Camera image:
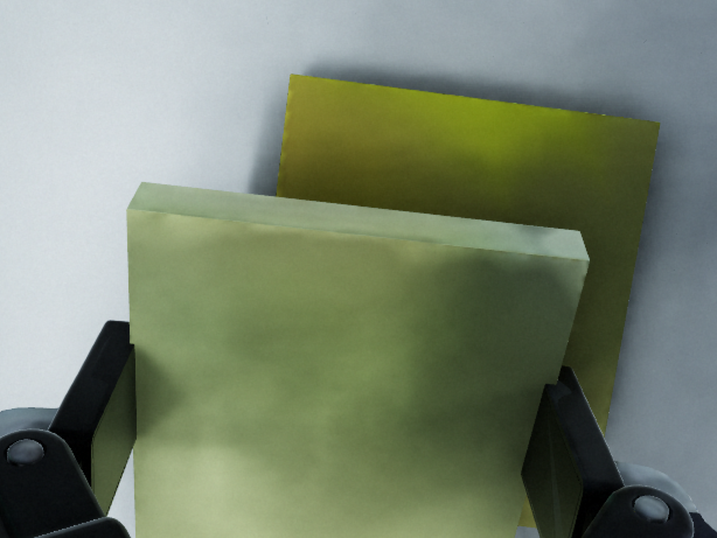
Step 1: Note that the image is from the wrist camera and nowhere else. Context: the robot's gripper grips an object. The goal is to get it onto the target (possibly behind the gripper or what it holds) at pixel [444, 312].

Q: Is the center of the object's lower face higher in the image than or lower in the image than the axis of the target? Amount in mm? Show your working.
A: Leading end at (342, 380), target at (444, 312)
Gap along the axis ≈ 16.9 mm
Pushed straight on, it lands at (344, 358)
Its miss has a component of 45.5 px down in the image
Scale that way ≈ 4.61 px/mm
Offset = 45.5 / 4.61 = 9.9 mm
Answer: 9.9 mm lower

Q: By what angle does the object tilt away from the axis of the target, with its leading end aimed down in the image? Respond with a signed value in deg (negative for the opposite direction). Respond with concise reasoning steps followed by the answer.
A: Leading end at (342, 380)
10 mm back along its center line: (340, 414)
If it were straight, that would be at (340, 396)
The difference has a component of 19.3 px down in the image
At about 5.26 px/mm, that's 19.3 / 5.26 = 3.7 mm
Its tail end leans asin(3.7 / 10) = 22° that way, so its leading end points up in the image
Answer: -22

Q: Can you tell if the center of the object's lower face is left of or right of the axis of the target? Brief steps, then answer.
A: Leading end at (342, 380), target at (444, 312)
Gap along the axis ≈ 16.9 mm
Pushed straight on, it lands at (344, 358)
Its miss has a component of 99.6 px left
Scale that way ≈ 4.72 px/mm
Offset = 99.6 / 4.72 = 21.1 mm
Answer: left

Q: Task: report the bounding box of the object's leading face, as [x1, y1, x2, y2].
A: [140, 181, 585, 537]

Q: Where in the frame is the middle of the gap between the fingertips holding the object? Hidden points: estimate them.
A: (341, 363)

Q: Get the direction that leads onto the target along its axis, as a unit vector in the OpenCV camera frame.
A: [0.01, -0.15, 0.99]
